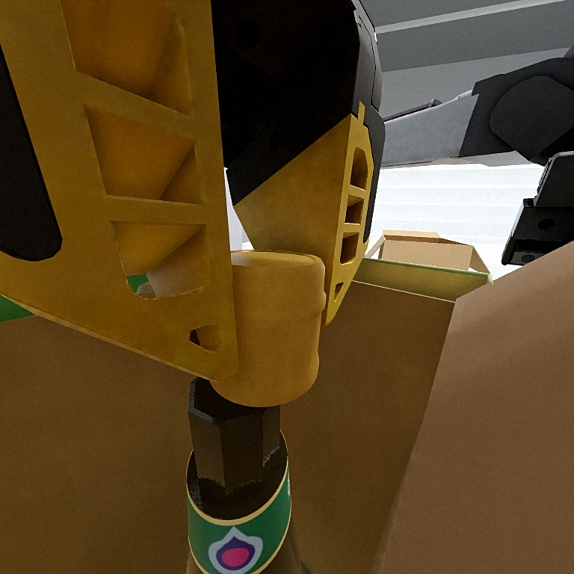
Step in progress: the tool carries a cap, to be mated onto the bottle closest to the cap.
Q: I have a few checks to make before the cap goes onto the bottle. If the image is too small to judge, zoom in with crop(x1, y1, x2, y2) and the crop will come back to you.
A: crop(100, 210, 400, 510)
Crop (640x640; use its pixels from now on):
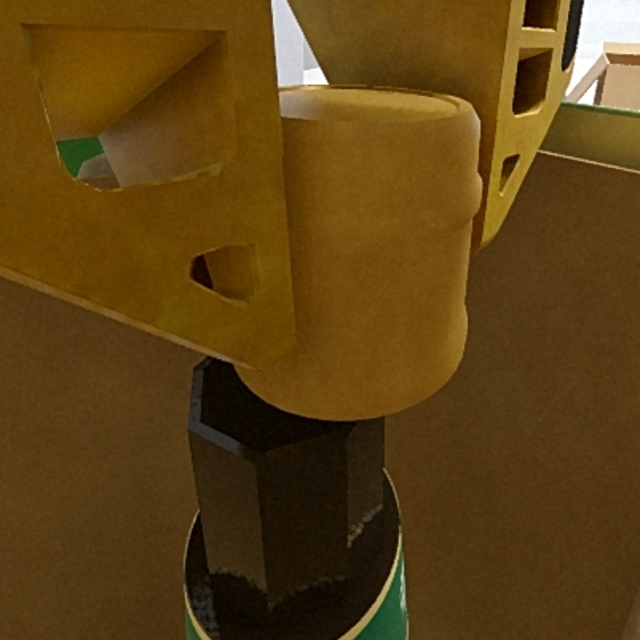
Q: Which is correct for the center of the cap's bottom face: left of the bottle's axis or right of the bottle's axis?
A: right
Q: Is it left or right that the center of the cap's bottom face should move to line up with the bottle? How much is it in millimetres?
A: 9 mm left
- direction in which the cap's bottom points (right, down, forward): [-0.04, 0.96, 0.29]
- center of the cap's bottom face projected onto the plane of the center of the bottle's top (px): (350, 359)
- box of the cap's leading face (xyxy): [230, 268, 465, 421]
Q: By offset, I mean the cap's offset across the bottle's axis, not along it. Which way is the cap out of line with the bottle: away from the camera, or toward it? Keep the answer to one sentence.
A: It is out of line away from the camera.
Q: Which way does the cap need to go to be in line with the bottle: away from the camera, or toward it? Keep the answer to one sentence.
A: It needs to go toward the camera.
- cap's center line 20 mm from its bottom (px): (353, 200)
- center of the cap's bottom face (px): (351, 326)
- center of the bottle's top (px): (288, 371)
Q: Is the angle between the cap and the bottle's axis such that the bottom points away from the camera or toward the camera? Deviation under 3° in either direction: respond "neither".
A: neither
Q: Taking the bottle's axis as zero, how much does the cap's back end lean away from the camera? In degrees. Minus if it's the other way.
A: 1.3
